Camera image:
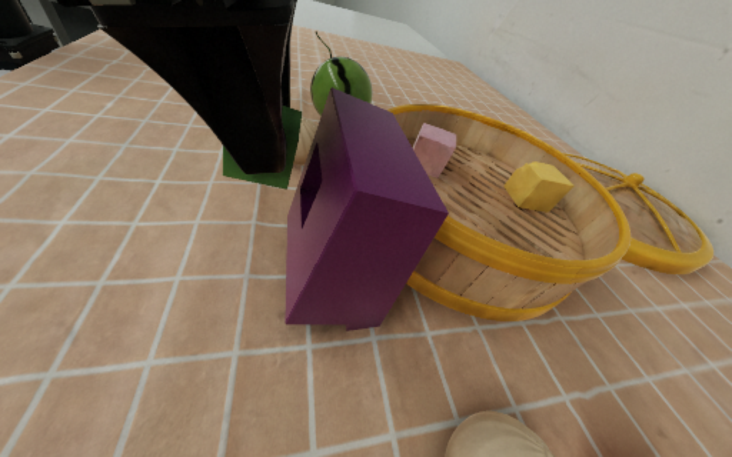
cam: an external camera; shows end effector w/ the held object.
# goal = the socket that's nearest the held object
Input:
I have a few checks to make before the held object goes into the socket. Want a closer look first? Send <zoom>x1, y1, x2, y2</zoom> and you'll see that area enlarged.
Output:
<zoom>180, 60, 420, 300</zoom>
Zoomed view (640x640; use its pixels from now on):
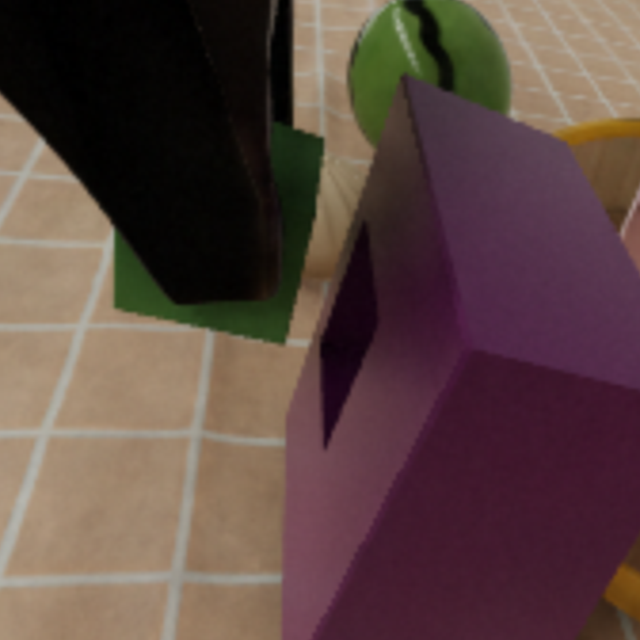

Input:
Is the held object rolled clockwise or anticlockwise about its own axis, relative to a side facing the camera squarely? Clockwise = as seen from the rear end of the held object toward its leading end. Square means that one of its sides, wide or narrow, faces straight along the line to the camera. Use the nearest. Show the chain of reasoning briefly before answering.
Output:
Across its leading end, its midline runs from (291, 303) to (322, 170)
Square to the camera, that would run from (290, 317) to (322, 162)
So it's rolled about 30° clockwise
So: Clockwise

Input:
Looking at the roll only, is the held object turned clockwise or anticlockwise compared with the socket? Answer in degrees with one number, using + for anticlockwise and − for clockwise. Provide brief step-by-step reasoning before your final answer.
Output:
Across its leading end, its midline runs from (291, 303) to (322, 170)
Matched to the socket, that would run from (291, 303) to (322, 170)
So it's rolled about 0°
So: 0

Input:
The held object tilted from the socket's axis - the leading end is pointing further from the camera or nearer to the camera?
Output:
Nearer

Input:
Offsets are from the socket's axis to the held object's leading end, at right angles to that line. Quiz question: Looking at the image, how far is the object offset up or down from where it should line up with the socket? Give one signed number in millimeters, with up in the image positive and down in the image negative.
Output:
+16.5 mm

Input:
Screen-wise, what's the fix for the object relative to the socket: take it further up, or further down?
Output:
Take it further down on the screen.

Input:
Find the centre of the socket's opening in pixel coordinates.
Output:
(344, 334)

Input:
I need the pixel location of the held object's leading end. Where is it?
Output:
(306, 241)

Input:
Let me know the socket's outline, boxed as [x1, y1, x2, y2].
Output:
[320, 210, 379, 459]

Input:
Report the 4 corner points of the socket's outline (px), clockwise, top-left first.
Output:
(366, 210), (379, 322), (323, 459), (320, 342)

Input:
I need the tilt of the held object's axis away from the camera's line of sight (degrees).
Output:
88°

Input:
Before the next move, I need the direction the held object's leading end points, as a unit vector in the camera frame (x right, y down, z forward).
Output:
[0.92, 0.18, 0.35]

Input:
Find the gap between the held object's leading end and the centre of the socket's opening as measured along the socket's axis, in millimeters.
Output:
8.4 mm

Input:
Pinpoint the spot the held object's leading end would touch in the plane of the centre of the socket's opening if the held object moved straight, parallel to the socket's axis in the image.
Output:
(343, 252)
